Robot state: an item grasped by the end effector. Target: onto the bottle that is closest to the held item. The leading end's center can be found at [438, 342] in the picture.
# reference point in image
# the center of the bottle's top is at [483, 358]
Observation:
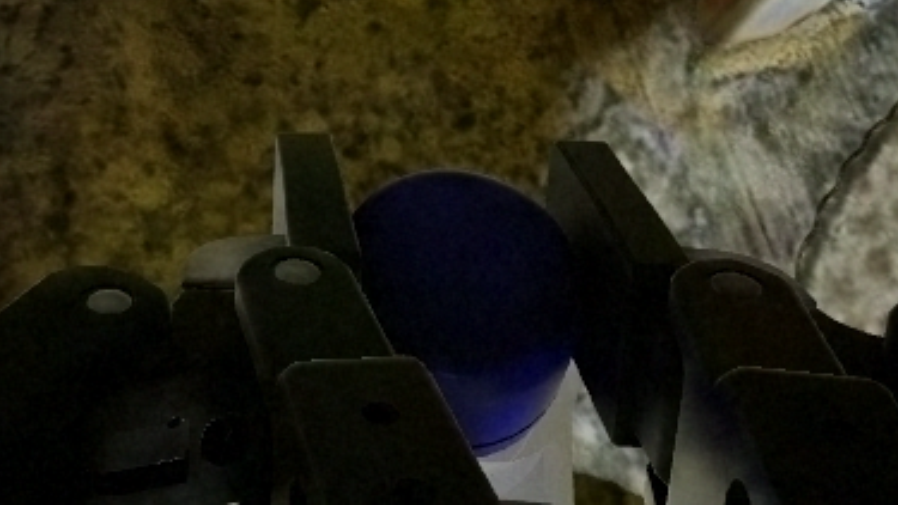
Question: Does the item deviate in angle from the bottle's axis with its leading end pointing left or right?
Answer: right
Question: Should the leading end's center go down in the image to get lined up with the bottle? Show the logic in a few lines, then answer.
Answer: Leading end at [438, 342], bottle at [483, 358]
Gap along the axis ≈ 5.1 mm
Pushed straight on, it lands at [428, 350]
Its miss has a component of 6.9 px up in the image
Scale that way ≈ 7.68 px/mm
Offset = 6.9 / 7.68 = 0.9 mm
Answer: yes
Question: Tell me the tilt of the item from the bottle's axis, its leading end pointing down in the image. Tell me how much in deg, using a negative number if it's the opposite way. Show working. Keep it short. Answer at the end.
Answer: Leading end at [438, 342]
20 mm back along its center line: [462, 265]
If it were straight, that would be at [485, 303]
The difference has a component of 38.9 px up in the image
At about 8.57 px/mm, that's 38.9 / 8.57 = 4.5 mm
Its rear end leans asin(4.5 / 20) = 13° that way, so its leading end points down in the image
Answer: 13
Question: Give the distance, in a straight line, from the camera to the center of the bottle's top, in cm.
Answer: 17.6 cm
